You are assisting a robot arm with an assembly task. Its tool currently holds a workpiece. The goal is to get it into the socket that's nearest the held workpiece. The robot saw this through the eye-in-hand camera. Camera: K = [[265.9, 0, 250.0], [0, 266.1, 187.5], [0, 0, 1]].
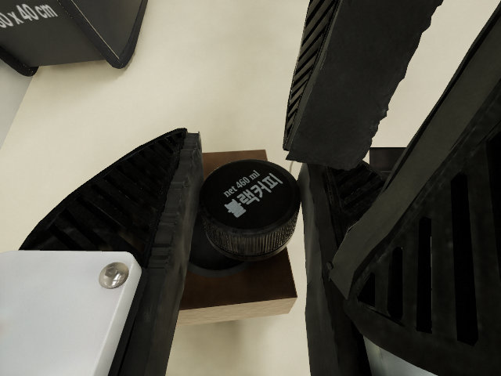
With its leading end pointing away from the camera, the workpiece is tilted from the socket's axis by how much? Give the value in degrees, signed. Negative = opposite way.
-4

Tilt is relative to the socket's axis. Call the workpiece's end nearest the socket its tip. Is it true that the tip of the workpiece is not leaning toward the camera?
No
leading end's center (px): [250, 220]
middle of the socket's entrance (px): [220, 227]
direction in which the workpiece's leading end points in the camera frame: [-0.01, 0.68, 0.73]
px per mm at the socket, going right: 2.2
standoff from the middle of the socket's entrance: 7 mm
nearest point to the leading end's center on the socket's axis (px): [219, 218]
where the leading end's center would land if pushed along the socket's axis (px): [249, 228]
